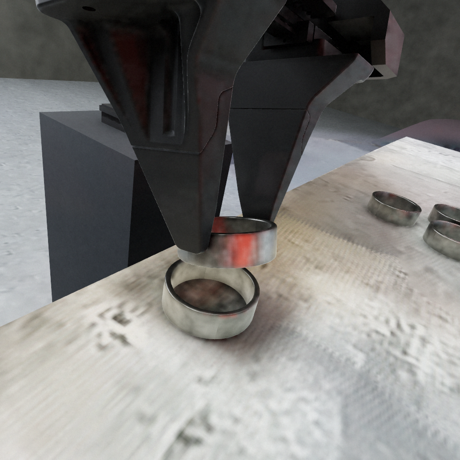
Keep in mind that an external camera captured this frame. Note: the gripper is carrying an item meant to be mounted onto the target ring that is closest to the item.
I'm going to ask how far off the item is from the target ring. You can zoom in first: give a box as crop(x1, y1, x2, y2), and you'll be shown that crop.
crop(120, 150, 320, 350)
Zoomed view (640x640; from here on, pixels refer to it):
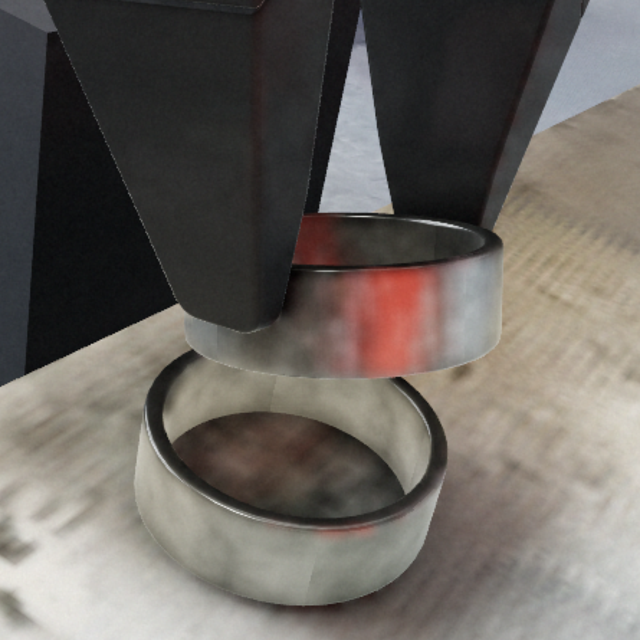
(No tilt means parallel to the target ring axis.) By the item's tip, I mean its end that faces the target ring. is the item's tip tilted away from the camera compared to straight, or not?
no
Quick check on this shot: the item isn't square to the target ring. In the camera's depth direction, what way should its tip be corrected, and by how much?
Away from the camera, 17°
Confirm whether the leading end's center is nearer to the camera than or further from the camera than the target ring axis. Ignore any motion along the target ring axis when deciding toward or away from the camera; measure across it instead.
Further
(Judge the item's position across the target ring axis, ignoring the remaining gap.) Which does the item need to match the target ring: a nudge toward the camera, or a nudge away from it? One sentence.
It needs a nudge toward the camera.
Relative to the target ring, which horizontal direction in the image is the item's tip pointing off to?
Right
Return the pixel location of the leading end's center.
[343, 333]
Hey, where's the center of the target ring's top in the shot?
[299, 419]
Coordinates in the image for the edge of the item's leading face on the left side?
[187, 331]
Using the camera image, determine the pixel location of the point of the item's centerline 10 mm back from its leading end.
[343, 252]
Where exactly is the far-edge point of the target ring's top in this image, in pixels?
[319, 337]
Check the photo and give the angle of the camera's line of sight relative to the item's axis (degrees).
75 degrees
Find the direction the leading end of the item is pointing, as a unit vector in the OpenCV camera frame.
[0.00, 0.98, 0.19]
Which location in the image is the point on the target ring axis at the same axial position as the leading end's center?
[316, 343]
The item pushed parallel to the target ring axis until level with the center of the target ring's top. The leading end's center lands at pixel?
[325, 408]
